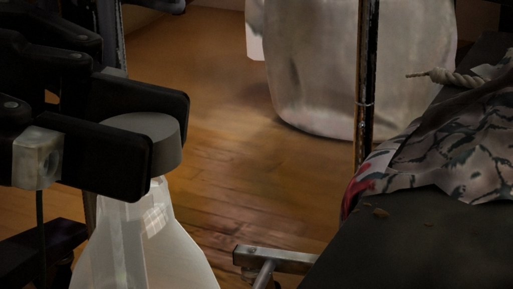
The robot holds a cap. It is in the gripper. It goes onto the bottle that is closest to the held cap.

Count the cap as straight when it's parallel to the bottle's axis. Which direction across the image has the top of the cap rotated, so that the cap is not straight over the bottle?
Left

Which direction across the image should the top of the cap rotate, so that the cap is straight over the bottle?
Right

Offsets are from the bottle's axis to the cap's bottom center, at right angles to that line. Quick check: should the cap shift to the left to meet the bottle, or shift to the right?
It should shift to the left.

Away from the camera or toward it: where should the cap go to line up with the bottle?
Away from it

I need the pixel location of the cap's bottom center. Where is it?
(138, 161)

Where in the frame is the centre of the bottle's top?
(131, 181)

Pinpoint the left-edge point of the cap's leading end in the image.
(94, 166)

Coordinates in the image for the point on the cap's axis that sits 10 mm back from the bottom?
(135, 134)

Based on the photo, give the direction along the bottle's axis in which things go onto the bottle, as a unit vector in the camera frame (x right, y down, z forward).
[0.02, 0.91, 0.42]

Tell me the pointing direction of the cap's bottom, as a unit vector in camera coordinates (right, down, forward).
[0.06, 0.91, 0.41]

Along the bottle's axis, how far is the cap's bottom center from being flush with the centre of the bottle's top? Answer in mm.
8.8 mm

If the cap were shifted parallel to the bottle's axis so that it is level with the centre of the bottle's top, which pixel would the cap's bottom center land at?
(141, 184)
